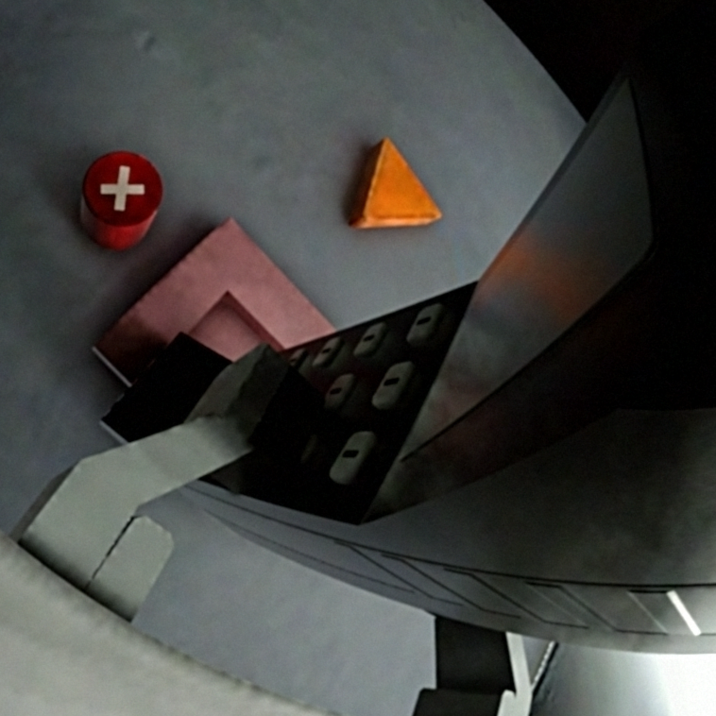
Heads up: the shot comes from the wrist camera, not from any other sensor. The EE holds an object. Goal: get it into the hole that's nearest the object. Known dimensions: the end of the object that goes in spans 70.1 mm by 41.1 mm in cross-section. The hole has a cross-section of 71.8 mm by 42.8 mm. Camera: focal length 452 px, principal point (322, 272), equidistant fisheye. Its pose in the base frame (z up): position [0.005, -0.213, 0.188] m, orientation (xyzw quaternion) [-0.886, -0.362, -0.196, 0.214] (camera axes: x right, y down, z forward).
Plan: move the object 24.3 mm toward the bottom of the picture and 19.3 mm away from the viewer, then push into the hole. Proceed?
Not yet. That move goes the wrong way. Swing the object's tail end 4.9° toward the bottom of the picture and 2.1° toward the viewer, pivoting on its leading end. Shift the object 24.3 mm toward the top of the picture and 19.3 mm away from the viewer. Then push it straight in.
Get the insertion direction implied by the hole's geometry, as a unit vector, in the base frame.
[0.00, 0.00, -1.00]
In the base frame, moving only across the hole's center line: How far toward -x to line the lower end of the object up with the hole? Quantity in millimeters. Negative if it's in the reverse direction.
-3.0
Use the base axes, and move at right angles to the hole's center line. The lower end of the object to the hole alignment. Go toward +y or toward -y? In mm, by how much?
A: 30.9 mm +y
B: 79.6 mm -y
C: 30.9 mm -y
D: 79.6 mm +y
A
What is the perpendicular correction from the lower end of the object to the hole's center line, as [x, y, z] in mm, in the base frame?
[3.0, 30.9, 0.0]
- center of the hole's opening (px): (256, 389)
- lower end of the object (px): (204, 443)
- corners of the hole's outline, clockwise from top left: (228, 289), (343, 405), (287, 483), (155, 365)
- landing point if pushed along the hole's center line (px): (202, 442)
